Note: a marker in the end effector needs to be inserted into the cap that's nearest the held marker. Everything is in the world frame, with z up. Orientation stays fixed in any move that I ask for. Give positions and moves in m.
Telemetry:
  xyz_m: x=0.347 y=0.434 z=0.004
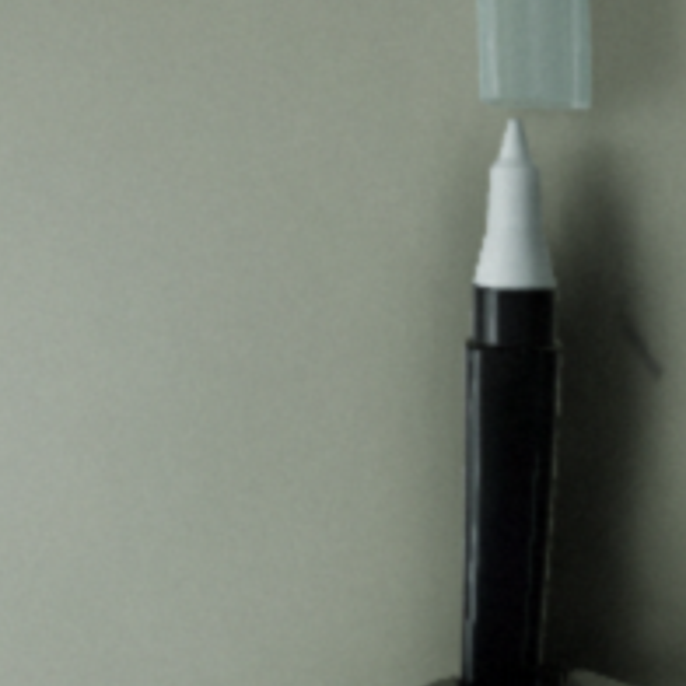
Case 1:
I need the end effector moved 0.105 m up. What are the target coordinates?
x=0.347 y=0.434 z=0.109
